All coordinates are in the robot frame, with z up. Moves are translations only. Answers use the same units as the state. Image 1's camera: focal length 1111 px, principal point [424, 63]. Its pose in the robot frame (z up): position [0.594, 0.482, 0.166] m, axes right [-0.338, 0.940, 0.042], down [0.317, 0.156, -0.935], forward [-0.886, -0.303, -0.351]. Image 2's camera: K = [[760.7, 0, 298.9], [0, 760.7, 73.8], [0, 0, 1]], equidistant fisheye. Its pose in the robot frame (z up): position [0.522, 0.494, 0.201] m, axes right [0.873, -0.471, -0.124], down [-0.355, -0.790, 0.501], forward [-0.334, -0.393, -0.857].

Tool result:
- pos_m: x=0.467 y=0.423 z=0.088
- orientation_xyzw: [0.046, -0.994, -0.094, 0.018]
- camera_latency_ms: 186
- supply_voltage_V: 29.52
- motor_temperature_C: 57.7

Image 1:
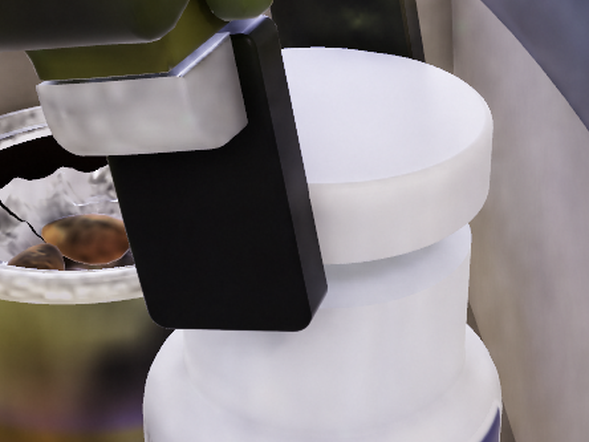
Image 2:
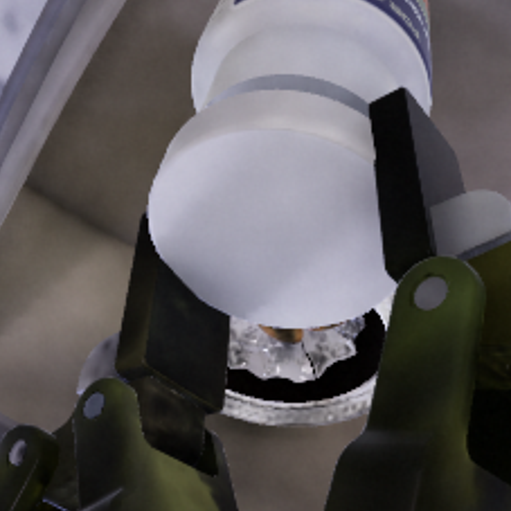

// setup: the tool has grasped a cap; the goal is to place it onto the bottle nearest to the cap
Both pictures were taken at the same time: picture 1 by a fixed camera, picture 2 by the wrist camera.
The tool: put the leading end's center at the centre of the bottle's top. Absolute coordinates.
x=0.468 y=0.424 z=0.081

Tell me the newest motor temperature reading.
57.7 C
